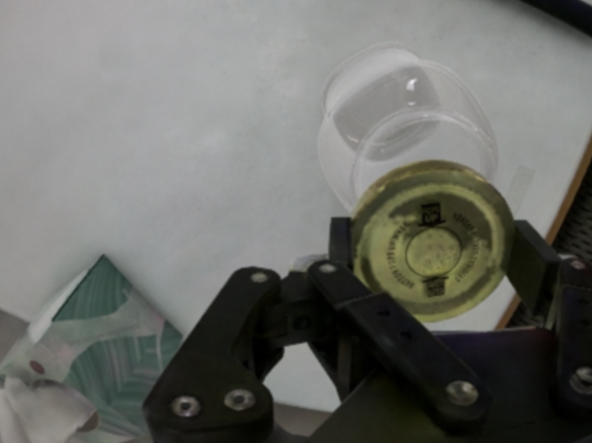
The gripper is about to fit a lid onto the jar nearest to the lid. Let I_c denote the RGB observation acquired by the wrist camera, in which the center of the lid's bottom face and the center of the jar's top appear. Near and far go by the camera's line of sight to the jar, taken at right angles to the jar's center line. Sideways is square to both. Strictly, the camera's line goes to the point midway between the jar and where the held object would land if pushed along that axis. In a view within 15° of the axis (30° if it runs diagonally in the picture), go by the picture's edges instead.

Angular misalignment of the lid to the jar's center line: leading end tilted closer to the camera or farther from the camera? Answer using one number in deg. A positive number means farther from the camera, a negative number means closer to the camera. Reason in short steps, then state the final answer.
If it were straight, the lid would be seen about 33° from end-on
It's seen about 29° from end-on
Its rear end leans 33 - 29 = 4° closer to the camera, so its leading end points farther from the camera
Answer: +4
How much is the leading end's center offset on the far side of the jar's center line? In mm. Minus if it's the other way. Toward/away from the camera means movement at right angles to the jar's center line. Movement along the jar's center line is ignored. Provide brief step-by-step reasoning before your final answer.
Leading end at [428, 240], jar at [431, 190]
Gap along the axis ≈ 6.3 mm
Pushed straight on, it lands at [425, 232]
Its miss has a component of 35.3 px farther from the camera
Scale that way ≈ 2.2 px/mm
Offset = 35.3 / 2.2 = 16.0 mm
Answer: +16.0
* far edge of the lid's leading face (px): [456, 300]
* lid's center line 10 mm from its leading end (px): [433, 252]
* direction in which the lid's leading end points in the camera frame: [0.03, -0.27, 0.96]
